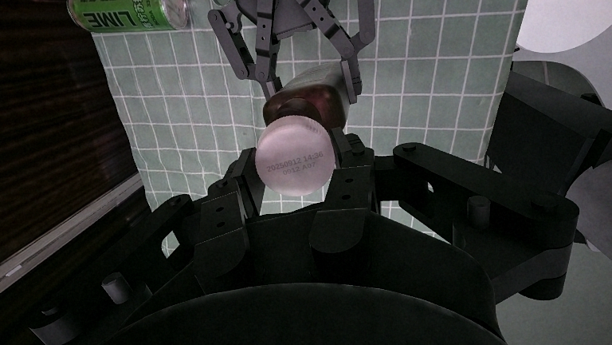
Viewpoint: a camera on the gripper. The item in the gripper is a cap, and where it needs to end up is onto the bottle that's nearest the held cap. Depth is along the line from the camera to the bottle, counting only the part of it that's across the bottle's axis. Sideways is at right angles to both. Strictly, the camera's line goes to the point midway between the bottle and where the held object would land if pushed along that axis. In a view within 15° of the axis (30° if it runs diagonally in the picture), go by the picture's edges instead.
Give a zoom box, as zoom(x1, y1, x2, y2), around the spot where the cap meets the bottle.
zoom(220, 70, 380, 230)
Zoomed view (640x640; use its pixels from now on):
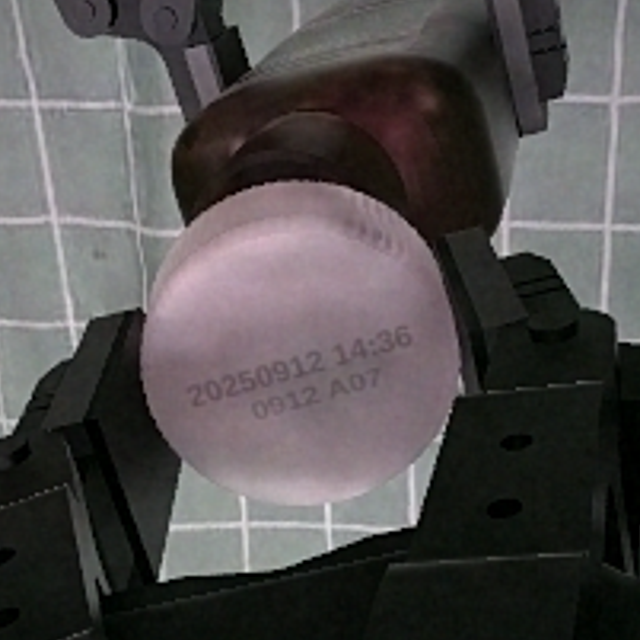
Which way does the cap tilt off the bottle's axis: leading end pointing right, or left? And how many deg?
left, 13 degrees
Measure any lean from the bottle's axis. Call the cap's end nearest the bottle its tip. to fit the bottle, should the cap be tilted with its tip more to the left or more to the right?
right
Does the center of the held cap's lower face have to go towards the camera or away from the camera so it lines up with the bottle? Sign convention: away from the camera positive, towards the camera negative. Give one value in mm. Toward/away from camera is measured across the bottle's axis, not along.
6.4
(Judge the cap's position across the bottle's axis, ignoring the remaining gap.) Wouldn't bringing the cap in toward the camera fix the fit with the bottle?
No
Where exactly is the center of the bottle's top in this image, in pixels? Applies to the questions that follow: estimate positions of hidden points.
[288, 253]
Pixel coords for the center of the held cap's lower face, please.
[299, 325]
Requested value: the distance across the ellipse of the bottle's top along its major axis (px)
213 px
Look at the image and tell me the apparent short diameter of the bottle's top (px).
190 px
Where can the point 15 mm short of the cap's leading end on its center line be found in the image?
[302, 375]
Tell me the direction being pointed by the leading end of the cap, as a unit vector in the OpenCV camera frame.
[-0.05, -0.49, 0.87]
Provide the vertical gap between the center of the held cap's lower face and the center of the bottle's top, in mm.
31.7 mm
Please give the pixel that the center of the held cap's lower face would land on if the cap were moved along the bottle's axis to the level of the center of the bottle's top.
[343, 246]
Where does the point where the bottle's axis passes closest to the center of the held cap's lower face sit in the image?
[235, 333]
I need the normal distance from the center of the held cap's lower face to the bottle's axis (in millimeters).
9.6 mm
